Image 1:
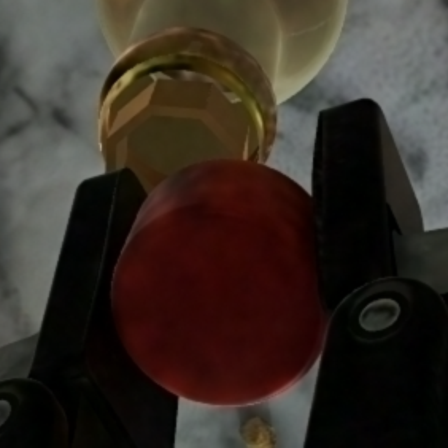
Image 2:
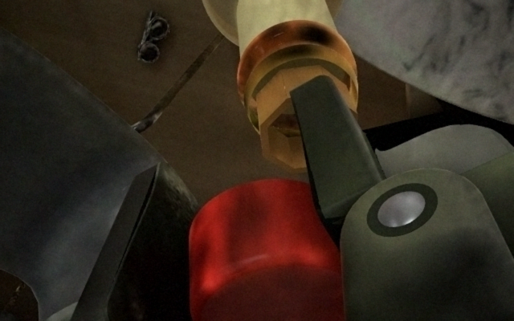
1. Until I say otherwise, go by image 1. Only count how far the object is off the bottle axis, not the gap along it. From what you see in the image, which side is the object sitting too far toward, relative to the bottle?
The right

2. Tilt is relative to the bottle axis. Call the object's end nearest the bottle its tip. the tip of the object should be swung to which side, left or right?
left

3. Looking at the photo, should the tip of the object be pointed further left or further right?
It should be pointed further left.
